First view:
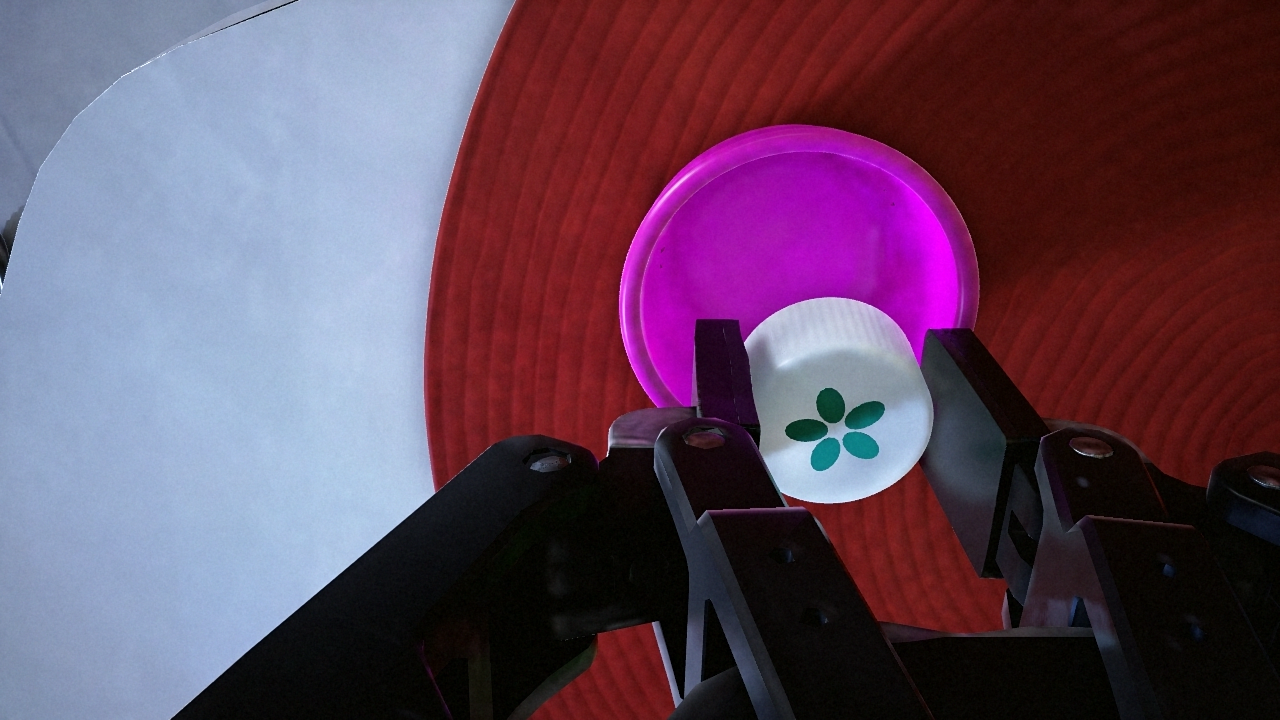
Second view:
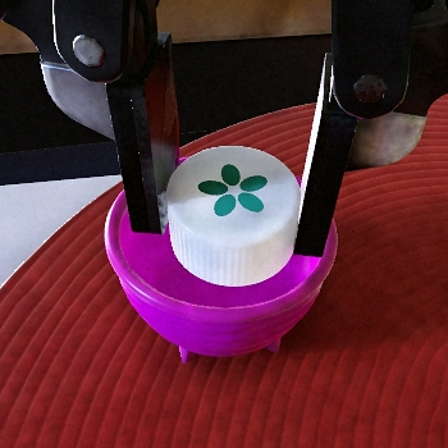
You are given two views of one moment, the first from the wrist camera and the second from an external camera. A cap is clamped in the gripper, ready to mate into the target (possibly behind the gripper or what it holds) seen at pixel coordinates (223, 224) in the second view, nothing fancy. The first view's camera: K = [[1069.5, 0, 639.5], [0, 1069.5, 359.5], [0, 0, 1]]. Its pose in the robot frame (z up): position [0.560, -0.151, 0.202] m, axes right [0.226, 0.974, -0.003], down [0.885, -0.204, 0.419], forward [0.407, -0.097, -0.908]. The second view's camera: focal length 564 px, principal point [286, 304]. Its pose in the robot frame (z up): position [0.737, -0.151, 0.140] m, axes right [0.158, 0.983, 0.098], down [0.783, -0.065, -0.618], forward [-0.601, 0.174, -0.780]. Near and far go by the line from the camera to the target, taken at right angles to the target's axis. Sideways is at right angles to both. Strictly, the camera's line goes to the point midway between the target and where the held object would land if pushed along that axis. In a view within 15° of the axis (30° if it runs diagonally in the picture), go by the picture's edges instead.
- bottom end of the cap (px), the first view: [822, 374]
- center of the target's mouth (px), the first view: [799, 311]
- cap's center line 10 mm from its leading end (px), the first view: [831, 408]
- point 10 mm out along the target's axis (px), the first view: [807, 336]
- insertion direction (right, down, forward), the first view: [0.00, -0.42, 0.91]
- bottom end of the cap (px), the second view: [233, 237]
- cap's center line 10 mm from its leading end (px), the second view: [234, 209]
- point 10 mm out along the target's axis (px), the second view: [223, 194]
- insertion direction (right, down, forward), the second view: [-0.10, 0.62, 0.78]
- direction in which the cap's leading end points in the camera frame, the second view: [-0.09, 0.53, 0.84]
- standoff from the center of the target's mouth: 5 mm
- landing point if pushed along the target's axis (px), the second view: [233, 251]
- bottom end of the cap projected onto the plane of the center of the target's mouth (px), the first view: [817, 362]

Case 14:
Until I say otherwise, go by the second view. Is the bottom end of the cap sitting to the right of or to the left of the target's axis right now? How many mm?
right, 3 mm

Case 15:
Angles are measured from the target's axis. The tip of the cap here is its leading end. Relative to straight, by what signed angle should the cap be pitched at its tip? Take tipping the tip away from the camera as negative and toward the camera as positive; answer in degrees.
+6°

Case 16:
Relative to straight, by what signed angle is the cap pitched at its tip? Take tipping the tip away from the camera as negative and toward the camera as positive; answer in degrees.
-6°

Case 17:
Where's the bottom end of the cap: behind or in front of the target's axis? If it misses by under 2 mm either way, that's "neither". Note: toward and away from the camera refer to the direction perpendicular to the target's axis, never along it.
in front

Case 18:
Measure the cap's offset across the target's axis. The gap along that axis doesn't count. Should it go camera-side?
No.

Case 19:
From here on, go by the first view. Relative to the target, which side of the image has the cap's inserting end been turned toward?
Right
